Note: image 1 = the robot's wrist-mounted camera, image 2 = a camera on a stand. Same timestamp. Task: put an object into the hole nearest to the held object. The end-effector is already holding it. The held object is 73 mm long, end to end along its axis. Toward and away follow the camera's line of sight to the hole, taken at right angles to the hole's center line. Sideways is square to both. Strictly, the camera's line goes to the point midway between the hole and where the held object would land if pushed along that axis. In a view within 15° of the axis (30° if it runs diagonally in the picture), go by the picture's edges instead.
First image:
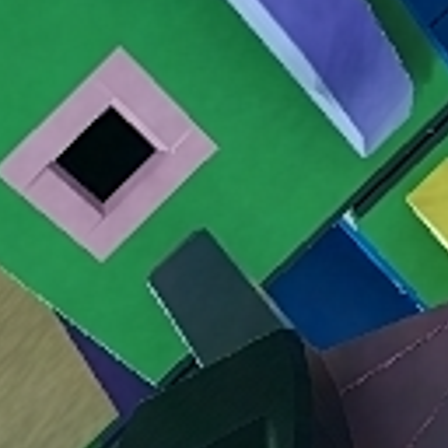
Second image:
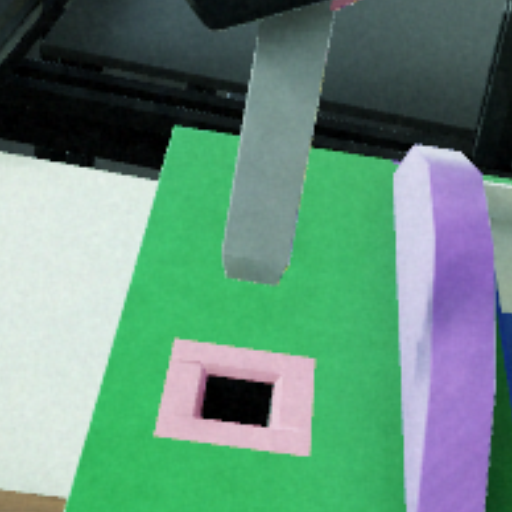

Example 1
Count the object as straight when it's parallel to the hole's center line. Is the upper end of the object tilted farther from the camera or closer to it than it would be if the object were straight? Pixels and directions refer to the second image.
farther

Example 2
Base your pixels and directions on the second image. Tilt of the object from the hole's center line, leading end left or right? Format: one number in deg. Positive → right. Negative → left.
0

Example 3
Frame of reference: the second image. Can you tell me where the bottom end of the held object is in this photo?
[252, 273]

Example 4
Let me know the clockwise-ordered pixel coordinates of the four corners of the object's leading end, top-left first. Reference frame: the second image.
[227, 259], [282, 268], [279, 288], [222, 279]

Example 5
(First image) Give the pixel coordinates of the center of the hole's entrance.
[110, 159]

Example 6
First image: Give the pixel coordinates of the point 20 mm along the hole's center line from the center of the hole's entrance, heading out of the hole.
[167, 228]

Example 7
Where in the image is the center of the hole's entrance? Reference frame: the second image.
[239, 394]

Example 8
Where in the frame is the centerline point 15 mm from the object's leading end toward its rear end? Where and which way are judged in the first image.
[225, 314]

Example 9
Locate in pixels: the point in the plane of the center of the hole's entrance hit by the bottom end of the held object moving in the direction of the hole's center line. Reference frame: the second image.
[230, 405]

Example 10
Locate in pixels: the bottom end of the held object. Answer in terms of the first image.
[191, 268]

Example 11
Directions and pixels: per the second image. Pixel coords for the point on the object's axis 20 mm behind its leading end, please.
[275, 146]

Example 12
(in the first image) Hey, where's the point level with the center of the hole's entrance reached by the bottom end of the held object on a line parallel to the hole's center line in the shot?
[117, 175]

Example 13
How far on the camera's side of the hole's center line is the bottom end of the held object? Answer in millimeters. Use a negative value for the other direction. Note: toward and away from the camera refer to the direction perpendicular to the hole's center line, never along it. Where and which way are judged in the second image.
2.9

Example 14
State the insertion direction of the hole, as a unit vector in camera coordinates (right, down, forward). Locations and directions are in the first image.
[-0.44, -0.53, 0.73]

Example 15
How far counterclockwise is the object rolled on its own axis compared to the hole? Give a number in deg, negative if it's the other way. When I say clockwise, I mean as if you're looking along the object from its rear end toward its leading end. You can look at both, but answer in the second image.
-1

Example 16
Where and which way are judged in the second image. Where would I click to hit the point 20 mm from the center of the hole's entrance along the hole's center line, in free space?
[256, 294]

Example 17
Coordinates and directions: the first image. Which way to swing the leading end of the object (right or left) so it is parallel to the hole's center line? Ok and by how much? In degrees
1° left
